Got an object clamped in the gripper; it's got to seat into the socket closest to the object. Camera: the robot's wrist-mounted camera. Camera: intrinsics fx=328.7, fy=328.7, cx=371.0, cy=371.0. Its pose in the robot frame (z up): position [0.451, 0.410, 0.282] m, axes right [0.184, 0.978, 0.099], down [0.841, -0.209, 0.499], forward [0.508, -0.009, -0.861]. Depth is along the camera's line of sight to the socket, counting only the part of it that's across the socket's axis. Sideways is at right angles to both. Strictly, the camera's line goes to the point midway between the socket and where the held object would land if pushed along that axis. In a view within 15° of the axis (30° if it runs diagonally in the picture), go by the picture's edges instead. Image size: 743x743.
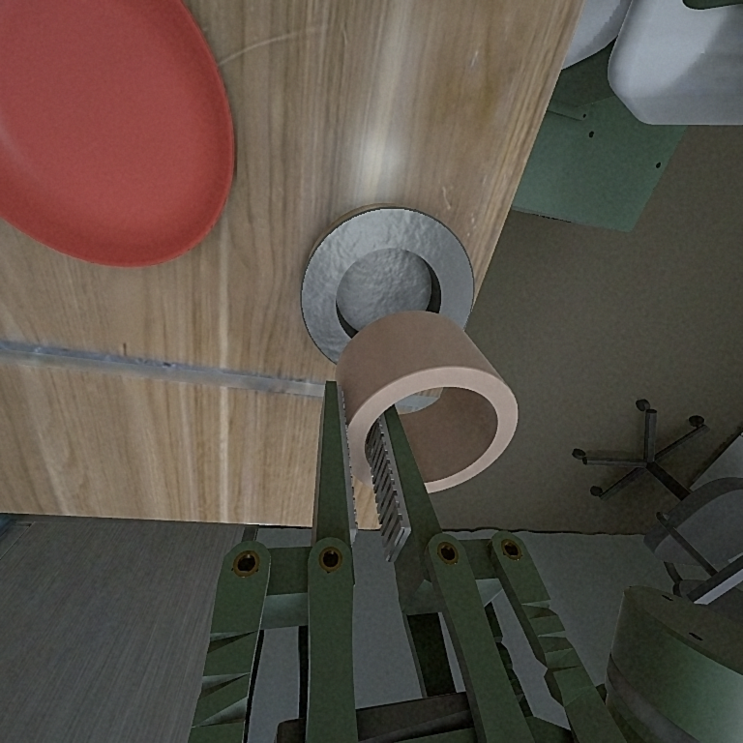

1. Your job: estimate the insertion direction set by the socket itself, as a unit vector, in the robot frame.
[0.00, 0.00, -1.00]

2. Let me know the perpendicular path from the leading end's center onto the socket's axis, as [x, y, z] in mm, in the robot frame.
[-11.5, 5.3, 0.0]

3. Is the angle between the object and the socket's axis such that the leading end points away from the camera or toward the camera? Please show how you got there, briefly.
If it were straight, the object would be seen about 33° from end-on
It's seen about 39° from end-on
Its rear end leans 39 - 33 = 6° away from the camera, so its leading end points toward the camera
Answer: toward

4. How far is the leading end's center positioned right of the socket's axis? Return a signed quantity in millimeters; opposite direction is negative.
-7.5

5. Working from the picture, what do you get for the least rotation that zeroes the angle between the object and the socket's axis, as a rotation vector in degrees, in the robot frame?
[2, -6, 0]

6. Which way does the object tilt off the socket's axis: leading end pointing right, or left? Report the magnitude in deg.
1° left

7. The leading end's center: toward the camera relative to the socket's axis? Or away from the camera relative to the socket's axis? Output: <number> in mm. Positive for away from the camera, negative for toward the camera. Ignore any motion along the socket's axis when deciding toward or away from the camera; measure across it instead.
10.2

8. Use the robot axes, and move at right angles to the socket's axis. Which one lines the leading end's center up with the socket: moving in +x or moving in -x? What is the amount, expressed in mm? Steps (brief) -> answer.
Move right ≈ 7.5 mm, along [-0.20, 0.98, 0.00]
Move away from the camera ≈ -10.2 mm, along [0.98, 0.20, 0.00]
x: 7.5 × -0.2 + -10.2 × 0.98 = -11.5 mm
Answer: 11.5 mm -x

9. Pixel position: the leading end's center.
(405, 374)

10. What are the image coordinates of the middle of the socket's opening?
(389, 304)

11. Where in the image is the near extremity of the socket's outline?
(368, 253)

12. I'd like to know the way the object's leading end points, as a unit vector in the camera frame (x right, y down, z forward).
[-0.15, -0.57, 0.81]

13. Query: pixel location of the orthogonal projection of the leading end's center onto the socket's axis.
(412, 355)

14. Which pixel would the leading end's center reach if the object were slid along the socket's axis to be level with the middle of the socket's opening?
(384, 319)
